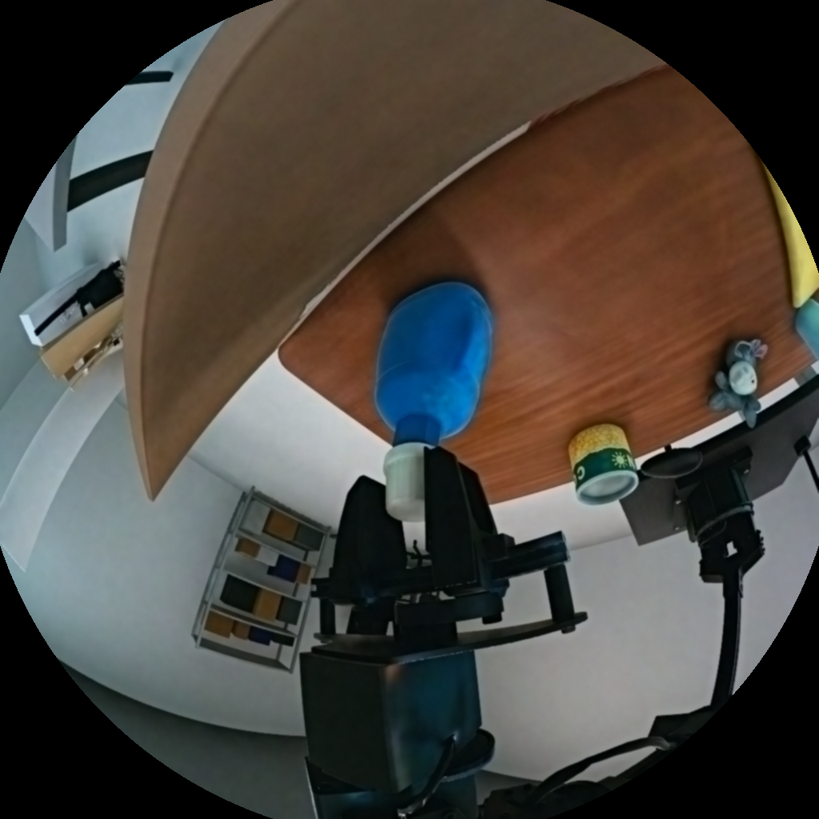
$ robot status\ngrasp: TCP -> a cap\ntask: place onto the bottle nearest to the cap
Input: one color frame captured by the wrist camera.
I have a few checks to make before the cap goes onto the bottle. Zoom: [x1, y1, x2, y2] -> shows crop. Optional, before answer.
[360, 410, 470, 520]
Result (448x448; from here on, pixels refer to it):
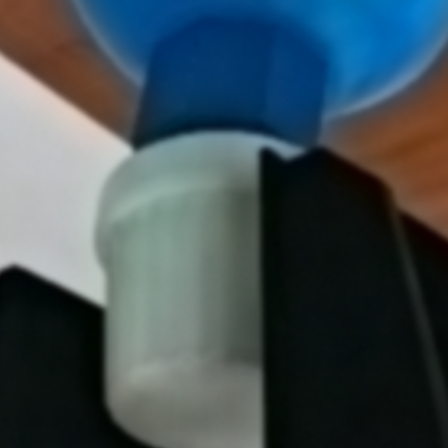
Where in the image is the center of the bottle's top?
(224, 172)
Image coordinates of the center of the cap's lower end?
(223, 208)
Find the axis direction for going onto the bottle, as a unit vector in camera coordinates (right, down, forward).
[0.16, -0.74, 0.65]
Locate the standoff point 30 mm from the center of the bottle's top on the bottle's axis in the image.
(174, 440)
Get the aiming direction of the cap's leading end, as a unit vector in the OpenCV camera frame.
[0.03, -0.68, 0.73]
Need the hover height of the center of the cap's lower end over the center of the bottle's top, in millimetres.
4.3 mm
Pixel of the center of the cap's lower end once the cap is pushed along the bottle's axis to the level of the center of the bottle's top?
(229, 173)
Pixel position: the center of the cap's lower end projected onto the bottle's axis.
(217, 206)
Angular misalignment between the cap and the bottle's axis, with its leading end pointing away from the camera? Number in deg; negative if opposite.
6
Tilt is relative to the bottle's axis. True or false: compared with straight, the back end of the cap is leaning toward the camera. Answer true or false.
true
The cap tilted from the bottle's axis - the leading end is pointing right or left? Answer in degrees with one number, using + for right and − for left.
-7
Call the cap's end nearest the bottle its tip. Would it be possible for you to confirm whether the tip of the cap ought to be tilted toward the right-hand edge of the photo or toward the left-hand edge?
It ought to be tilted toward the right-hand edge.
